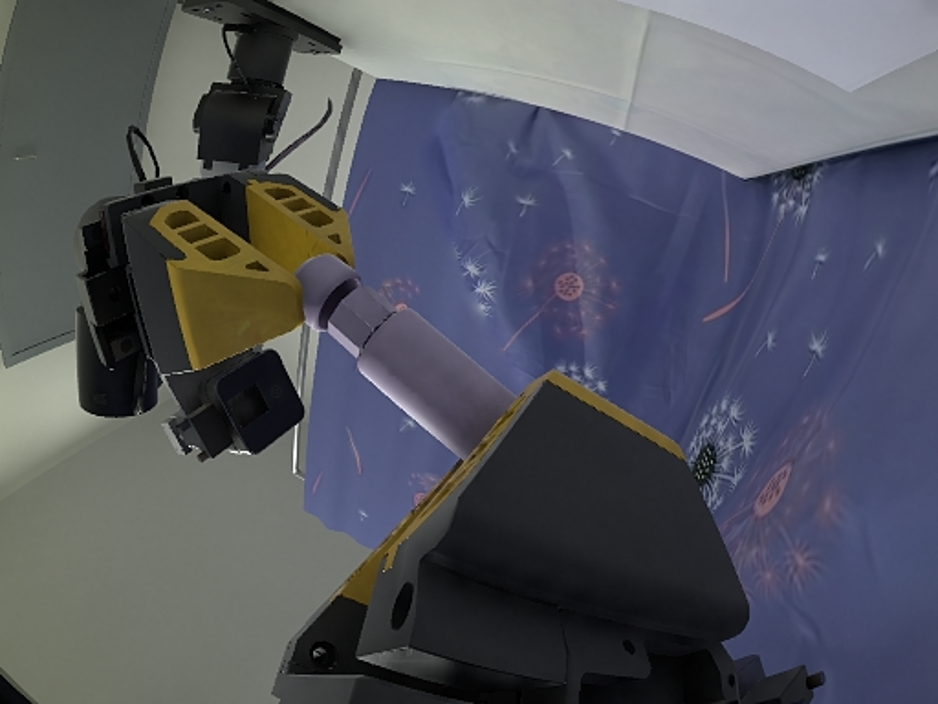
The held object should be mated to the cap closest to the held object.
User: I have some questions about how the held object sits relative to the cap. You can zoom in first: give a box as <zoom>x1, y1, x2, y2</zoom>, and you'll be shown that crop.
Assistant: <zoom>240, 170, 570, 500</zoom>
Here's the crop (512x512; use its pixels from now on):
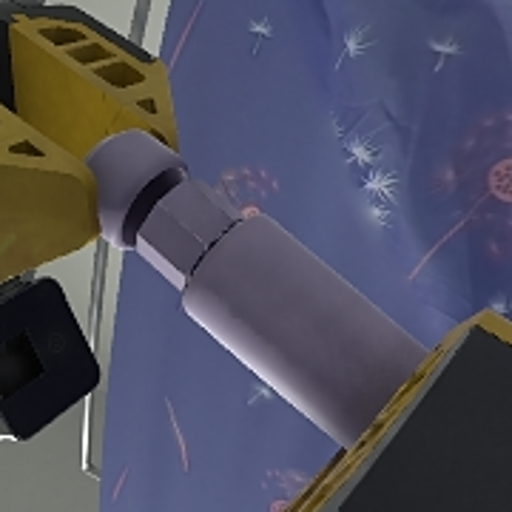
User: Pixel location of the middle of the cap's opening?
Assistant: [154, 207]
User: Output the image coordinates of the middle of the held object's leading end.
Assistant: [168, 214]
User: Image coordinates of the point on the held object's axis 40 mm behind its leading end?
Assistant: [343, 365]
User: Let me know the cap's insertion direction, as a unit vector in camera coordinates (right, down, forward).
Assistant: [-0.80, -0.58, 0.14]
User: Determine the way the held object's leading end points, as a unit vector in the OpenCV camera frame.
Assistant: [-0.77, -0.64, 0.06]
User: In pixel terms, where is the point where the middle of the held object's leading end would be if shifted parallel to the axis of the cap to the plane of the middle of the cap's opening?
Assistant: [137, 190]
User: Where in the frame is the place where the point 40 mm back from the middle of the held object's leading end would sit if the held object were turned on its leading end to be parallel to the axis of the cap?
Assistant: [353, 352]
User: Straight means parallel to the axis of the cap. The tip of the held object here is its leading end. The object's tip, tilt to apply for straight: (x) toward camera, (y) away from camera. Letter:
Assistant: y
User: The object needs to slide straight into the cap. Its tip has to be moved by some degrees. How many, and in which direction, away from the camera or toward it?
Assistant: 5 degrees, away from the camera.
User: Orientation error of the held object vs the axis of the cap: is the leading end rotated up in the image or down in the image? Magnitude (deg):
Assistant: up, 4 deg
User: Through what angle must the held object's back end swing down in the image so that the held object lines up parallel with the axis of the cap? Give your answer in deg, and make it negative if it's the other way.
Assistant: -4
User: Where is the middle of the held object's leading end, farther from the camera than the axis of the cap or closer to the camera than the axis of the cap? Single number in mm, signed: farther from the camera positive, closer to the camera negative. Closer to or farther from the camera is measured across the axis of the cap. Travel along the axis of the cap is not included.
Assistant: -10.0
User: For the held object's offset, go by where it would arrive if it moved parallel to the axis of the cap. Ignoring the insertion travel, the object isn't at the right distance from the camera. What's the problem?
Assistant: It's too close to the camera.
